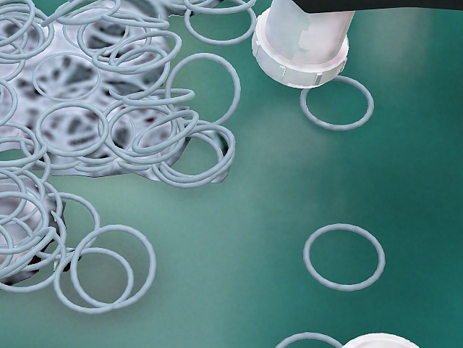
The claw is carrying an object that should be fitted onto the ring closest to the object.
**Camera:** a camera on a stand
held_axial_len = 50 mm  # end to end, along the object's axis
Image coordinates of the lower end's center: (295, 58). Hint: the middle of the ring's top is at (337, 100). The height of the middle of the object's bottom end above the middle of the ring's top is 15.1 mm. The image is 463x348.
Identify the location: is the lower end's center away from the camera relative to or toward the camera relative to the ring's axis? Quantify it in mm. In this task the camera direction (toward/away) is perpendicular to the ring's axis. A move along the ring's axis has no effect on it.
Away, 1.3 mm
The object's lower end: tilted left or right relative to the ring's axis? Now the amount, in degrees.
Left, 8.9 degrees
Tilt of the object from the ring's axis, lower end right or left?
Left
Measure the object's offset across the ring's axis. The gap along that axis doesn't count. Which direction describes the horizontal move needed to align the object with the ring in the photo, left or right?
Right
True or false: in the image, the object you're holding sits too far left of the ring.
True
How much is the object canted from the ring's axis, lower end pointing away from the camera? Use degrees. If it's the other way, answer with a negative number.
0.6
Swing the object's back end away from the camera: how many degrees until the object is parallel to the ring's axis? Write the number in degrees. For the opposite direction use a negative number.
0.6
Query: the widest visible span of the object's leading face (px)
84 px
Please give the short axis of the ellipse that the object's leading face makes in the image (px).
59 px
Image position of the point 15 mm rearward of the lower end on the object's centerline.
(306, 25)
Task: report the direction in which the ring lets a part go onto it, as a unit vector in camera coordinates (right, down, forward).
[-0.05, 0.64, 0.76]
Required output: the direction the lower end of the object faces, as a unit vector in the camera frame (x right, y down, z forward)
[-0.20, 0.61, 0.77]
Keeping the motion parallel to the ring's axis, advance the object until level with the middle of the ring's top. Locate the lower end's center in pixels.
(290, 91)
